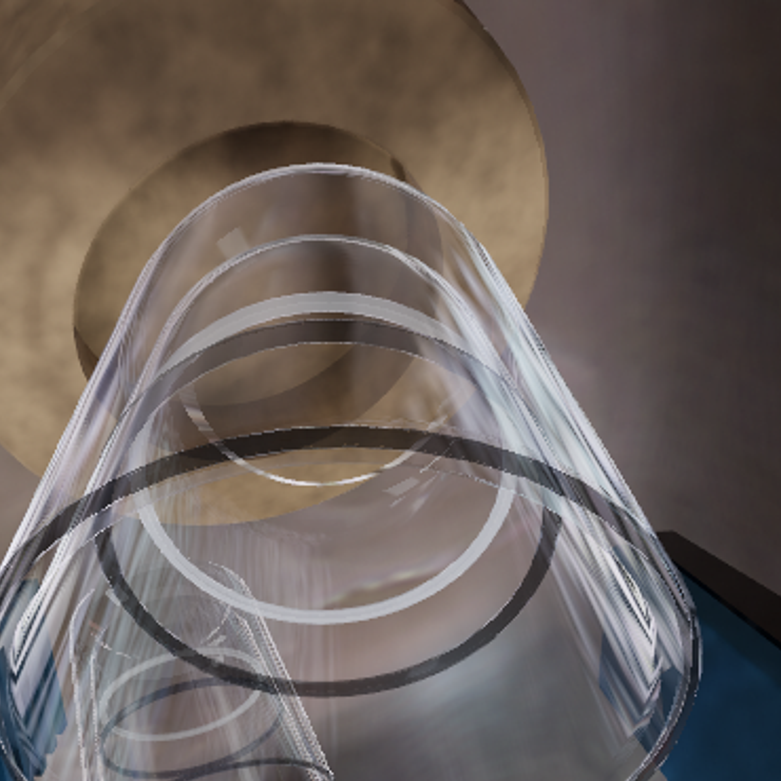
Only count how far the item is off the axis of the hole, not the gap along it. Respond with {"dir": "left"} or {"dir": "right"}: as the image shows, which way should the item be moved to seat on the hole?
{"dir": "left"}

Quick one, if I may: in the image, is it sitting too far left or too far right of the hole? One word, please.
right

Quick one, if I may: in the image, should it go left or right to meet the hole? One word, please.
left

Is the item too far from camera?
No

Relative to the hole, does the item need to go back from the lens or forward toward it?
Back from the lens, 1 mm.

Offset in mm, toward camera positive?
1 mm

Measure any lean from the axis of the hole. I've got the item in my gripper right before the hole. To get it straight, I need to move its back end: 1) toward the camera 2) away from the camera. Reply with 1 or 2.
2

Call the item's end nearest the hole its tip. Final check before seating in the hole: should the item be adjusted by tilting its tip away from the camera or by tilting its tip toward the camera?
It should be adjusted by tilting its tip 17° toward the camera.

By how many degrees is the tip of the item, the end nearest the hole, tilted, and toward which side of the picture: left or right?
11° to the right

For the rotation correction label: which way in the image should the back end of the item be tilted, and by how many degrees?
Right, 11°
